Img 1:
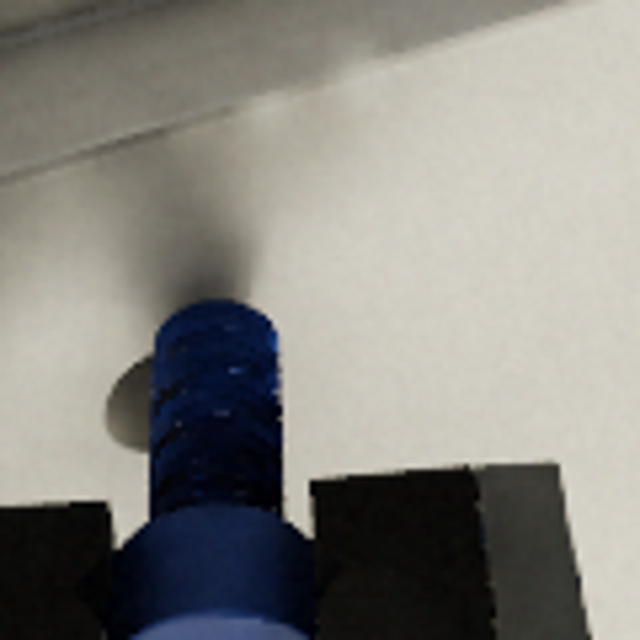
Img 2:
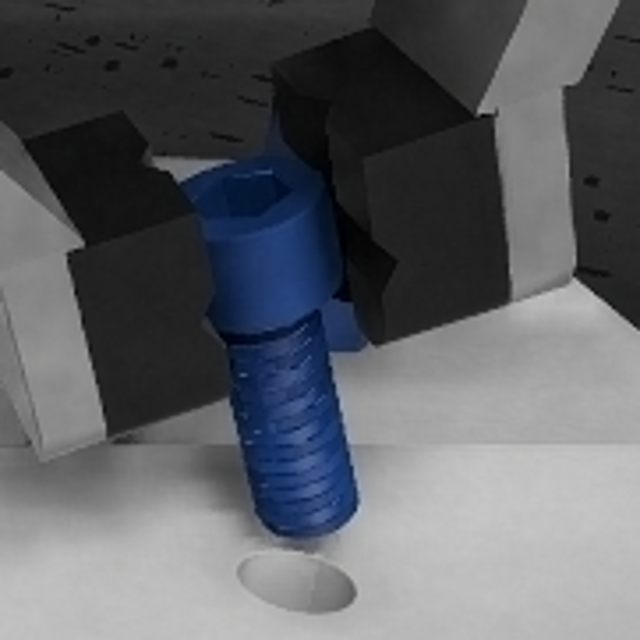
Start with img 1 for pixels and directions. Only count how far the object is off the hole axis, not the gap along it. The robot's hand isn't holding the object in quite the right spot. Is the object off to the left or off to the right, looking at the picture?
It's off to the right.
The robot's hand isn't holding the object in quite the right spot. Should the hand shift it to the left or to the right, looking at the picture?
It should shift it to the left.
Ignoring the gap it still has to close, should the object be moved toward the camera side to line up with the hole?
No
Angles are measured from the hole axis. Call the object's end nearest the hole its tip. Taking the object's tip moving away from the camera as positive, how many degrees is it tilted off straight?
7°
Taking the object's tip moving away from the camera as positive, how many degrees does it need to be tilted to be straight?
-7°
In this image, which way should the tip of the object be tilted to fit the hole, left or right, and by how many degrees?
Left, 21 degrees
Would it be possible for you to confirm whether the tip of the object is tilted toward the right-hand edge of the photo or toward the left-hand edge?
It is tilted toward the right-hand edge.
